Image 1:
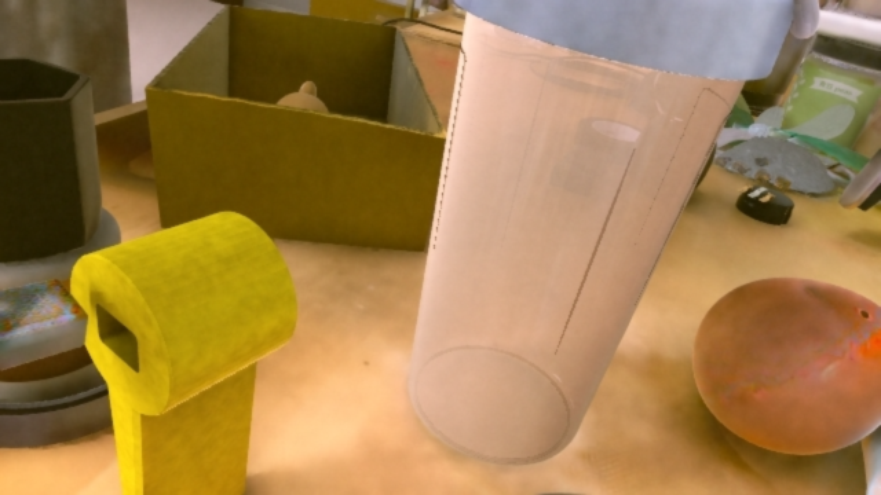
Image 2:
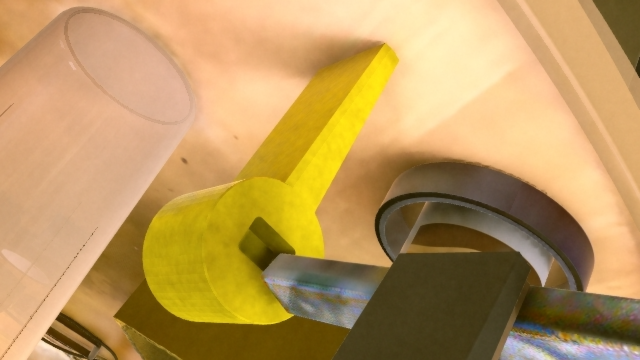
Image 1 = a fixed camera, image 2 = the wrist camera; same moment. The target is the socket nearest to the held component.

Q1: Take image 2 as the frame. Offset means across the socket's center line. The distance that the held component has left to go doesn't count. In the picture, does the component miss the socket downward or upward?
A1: It misses downward in the picture.
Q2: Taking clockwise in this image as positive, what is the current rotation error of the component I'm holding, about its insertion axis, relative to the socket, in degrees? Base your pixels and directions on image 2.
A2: +8°
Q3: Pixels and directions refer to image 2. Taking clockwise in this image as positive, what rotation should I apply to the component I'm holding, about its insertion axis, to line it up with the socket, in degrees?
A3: -8°
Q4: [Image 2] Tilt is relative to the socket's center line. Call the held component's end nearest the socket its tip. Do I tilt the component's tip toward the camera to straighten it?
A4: Yes.
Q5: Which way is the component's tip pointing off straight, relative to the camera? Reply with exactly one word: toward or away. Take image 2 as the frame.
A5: away
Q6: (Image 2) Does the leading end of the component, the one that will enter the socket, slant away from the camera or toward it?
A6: away
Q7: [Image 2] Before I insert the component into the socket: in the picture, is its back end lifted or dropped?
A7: Dropped
